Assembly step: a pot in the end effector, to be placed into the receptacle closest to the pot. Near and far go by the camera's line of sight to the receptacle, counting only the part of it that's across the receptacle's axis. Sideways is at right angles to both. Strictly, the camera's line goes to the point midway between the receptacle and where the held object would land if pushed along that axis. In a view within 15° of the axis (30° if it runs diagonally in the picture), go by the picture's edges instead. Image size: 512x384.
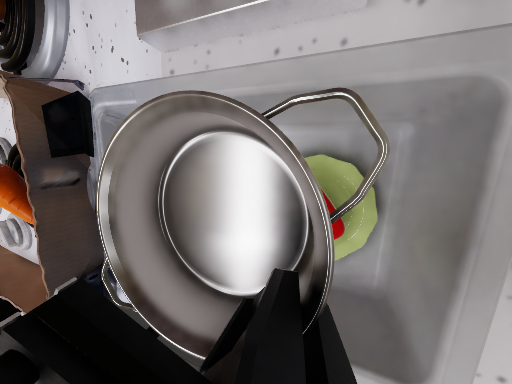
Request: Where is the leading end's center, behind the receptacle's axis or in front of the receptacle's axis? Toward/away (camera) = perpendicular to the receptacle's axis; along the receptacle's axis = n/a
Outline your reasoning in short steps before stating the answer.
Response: Leading end at [225, 217], receptacle at [223, 219]
Gap along the axis ≈ 29.6 mm
Pushed straight in, it lands at [249, 204]
Its miss has a component of 30.0 px toward the viewer
Scale that way ≈ 1.31 px/mm
Offset = 30.0 / 1.31 = 22.9 mm
So: in front
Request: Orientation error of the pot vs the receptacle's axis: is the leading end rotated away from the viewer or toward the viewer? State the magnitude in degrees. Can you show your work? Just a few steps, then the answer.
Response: If it were straight, the pot would be seen about 35° from end-on
It's seen about 35° from end-on
Its tail end leans 35 - 35 = 0°
So: 0°
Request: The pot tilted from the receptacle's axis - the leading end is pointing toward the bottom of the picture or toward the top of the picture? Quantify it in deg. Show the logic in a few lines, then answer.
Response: Leading end at [225, 217]
20 mm back along its center line: [199, 231]
If it were straight, that would be at [199, 231]
The difference has a component of 0.1 px toward the top of the picture
At about 2.62 px/mm, that's 0.1 / 2.62 = 0.0 mm
Its tail end leans asin(0.0 / 20) = 0° that way
So: 0°
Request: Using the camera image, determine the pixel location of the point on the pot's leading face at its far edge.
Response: [172, 247]
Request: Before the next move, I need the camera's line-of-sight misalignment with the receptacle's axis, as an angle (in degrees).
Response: 36°
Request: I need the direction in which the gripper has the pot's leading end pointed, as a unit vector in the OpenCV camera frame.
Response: [0.35, -0.15, 0.92]
